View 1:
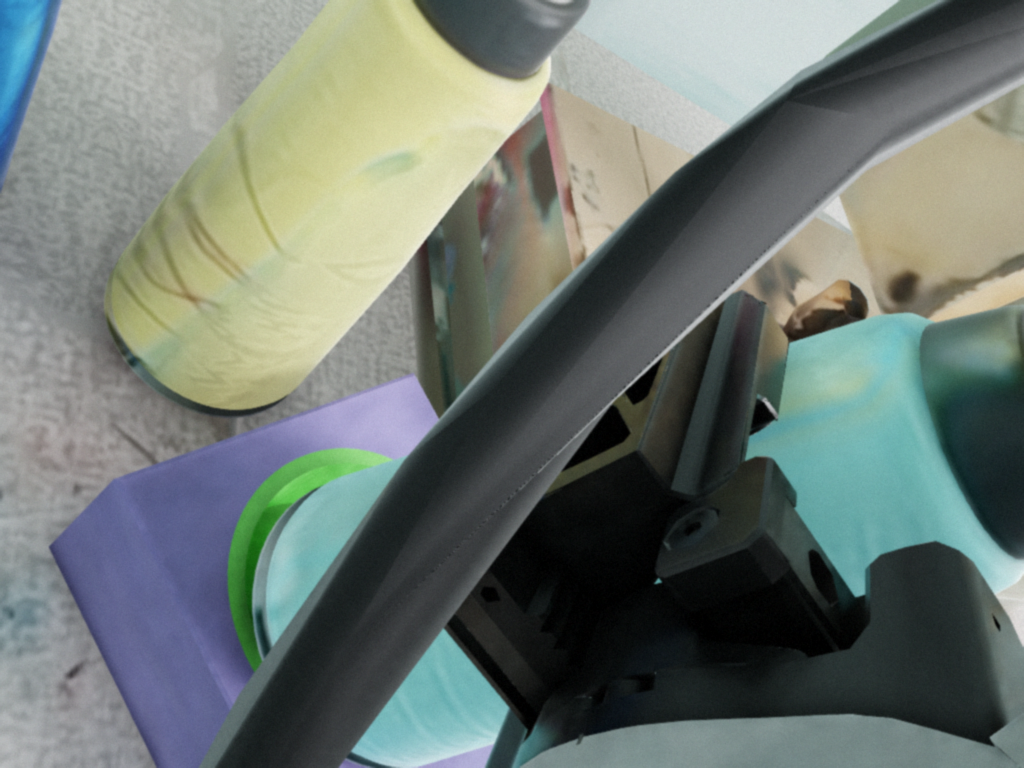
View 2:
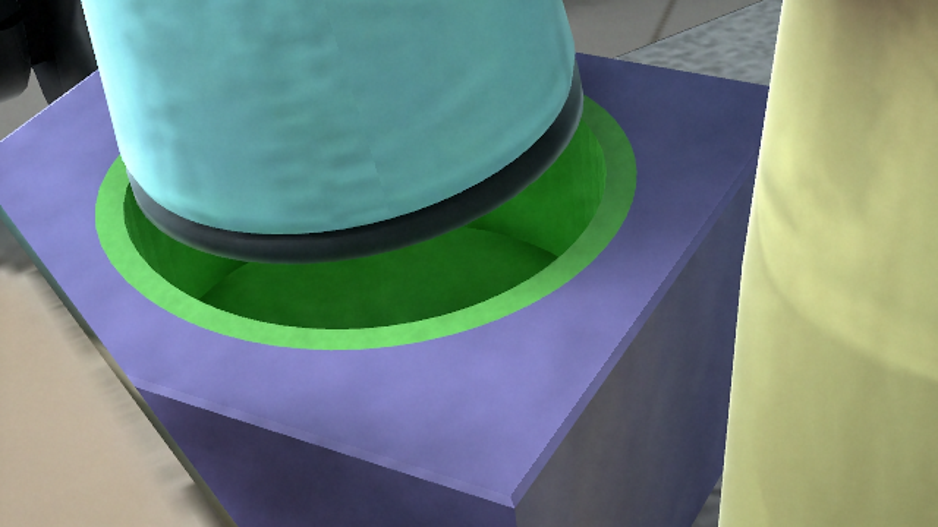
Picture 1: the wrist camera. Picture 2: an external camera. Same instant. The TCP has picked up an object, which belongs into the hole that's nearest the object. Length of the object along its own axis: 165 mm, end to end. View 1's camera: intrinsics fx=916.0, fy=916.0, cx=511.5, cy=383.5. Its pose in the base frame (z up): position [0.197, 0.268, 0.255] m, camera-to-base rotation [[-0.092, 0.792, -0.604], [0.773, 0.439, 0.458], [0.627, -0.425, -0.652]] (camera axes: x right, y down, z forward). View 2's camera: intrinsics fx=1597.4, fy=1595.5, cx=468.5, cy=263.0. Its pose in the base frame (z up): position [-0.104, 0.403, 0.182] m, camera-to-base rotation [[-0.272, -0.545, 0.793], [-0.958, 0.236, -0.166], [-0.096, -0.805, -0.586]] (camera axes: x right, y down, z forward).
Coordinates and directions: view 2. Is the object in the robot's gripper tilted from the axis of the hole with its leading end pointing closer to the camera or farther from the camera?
closer

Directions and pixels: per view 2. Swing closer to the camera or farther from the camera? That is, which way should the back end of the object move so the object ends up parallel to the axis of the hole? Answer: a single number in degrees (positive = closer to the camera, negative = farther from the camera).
2.1

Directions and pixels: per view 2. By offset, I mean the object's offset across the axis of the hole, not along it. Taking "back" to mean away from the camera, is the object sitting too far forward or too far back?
too far back

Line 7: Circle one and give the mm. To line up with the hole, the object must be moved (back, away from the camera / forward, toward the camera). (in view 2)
Forward, toward the camera, 7.6 mm

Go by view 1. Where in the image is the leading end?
(376, 618)

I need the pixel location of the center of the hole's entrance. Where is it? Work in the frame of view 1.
(376, 596)

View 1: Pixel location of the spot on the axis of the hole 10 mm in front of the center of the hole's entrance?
(396, 585)

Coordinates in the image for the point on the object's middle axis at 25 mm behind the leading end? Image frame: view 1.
(439, 599)

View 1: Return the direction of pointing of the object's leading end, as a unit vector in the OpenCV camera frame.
[-0.70, 0.34, 0.63]

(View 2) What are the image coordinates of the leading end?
(350, 133)

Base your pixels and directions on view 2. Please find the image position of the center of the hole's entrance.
(359, 181)

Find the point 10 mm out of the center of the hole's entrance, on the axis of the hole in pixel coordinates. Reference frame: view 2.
(349, 125)

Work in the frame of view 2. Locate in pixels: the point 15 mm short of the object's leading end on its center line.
(325, 48)

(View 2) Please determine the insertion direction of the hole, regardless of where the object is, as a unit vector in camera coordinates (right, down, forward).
[0.10, 0.80, 0.59]

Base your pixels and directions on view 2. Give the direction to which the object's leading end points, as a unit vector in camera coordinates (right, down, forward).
[0.21, 0.80, 0.56]

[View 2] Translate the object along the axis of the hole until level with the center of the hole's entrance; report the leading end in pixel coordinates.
(354, 156)

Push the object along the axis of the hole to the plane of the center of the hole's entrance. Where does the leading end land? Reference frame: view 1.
(367, 622)
